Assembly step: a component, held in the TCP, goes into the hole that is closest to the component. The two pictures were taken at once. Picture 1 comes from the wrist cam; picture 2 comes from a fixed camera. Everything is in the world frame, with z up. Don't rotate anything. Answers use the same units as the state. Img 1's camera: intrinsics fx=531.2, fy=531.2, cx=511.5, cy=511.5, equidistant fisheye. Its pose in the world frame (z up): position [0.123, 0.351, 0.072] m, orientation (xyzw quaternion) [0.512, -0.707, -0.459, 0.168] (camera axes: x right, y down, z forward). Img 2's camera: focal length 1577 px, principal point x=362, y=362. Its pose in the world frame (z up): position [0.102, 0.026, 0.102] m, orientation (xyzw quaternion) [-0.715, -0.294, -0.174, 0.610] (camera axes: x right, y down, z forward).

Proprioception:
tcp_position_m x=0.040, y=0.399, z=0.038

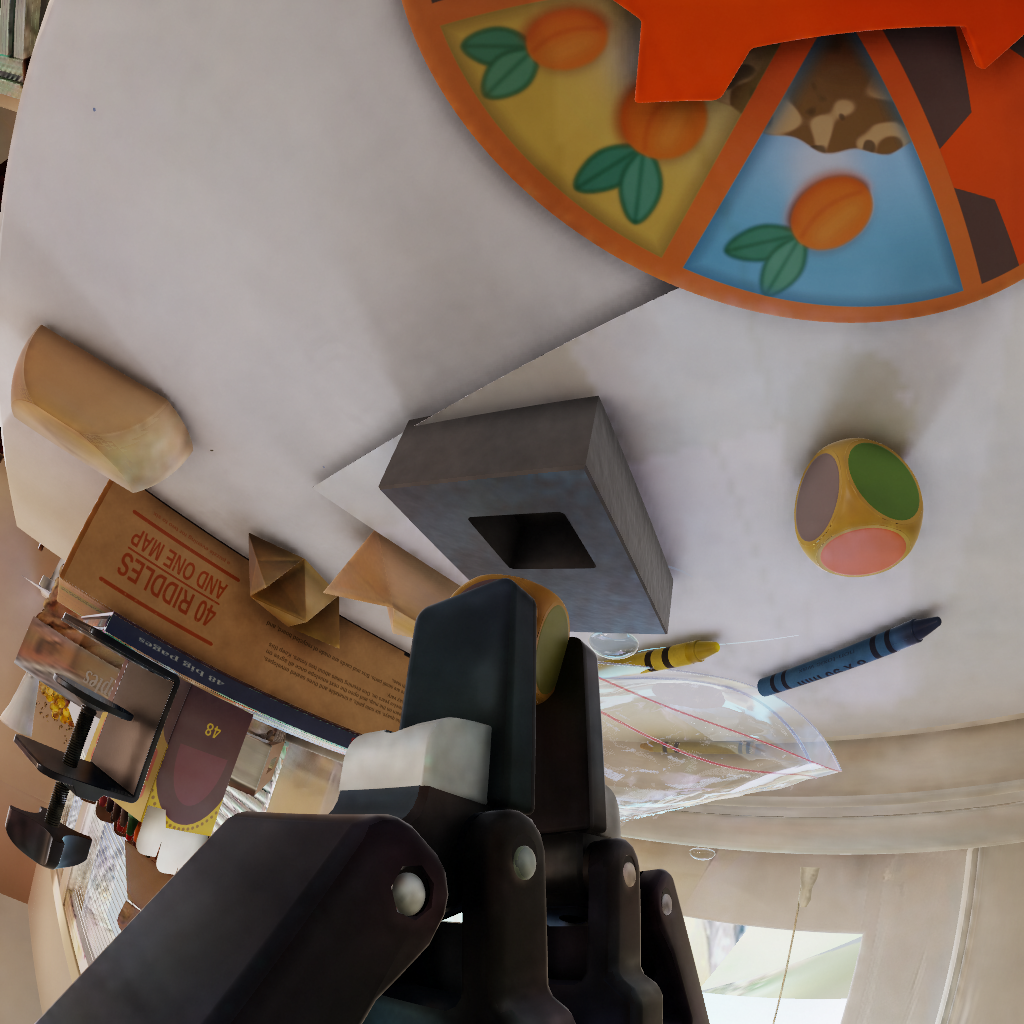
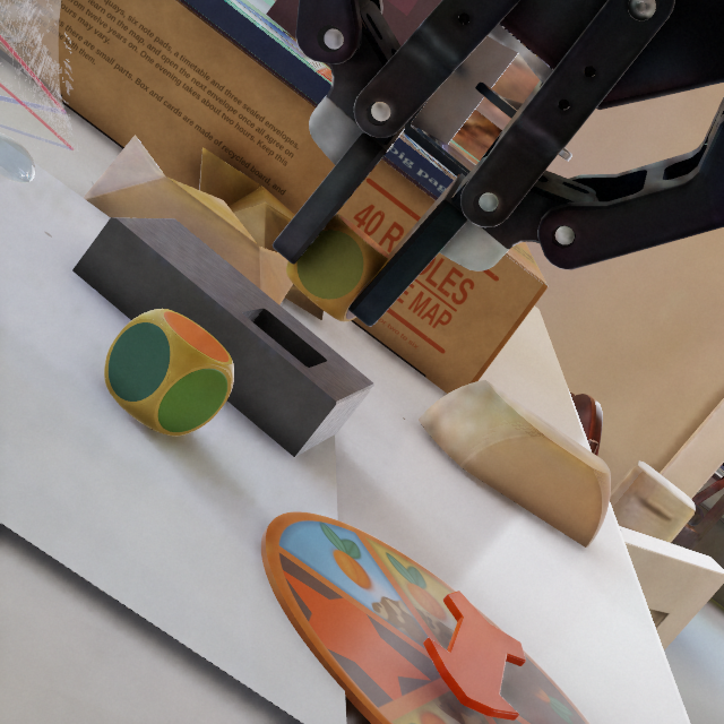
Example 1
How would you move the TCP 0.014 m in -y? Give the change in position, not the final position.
x=0.000, y=-0.014, z=0.000
